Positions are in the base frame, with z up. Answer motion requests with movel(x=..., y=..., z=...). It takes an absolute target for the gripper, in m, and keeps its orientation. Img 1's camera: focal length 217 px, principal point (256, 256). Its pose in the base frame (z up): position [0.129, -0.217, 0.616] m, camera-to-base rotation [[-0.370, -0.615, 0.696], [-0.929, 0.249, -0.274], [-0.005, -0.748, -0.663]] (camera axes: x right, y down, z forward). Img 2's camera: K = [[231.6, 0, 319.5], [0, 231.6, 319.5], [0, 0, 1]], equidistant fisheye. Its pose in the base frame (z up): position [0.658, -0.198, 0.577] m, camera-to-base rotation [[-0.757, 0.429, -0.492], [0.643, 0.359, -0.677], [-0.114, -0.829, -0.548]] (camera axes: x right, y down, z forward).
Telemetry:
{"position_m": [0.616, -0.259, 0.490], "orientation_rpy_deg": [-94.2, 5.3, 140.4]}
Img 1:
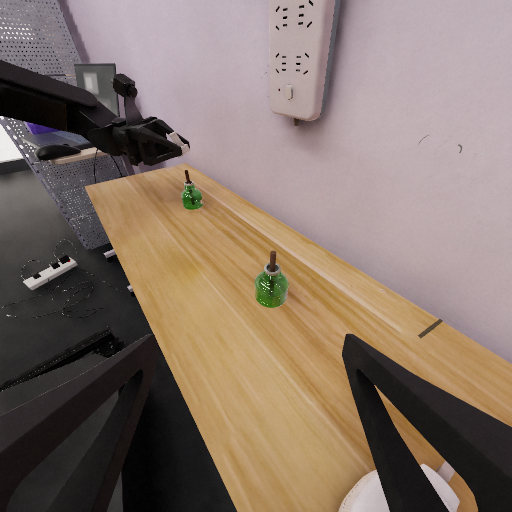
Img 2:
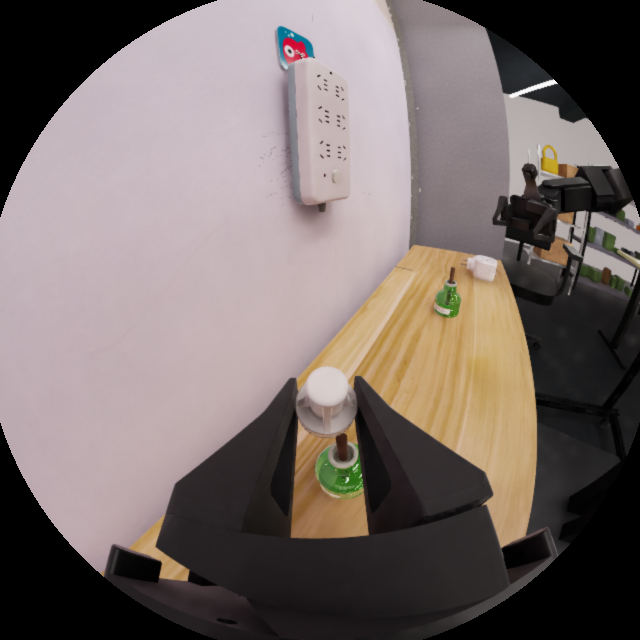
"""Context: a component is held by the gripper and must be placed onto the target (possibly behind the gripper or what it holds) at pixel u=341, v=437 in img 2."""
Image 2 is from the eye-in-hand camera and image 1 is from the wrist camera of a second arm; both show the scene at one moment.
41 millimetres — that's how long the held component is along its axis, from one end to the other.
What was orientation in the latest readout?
[-94.2, 5.3, 140.4]
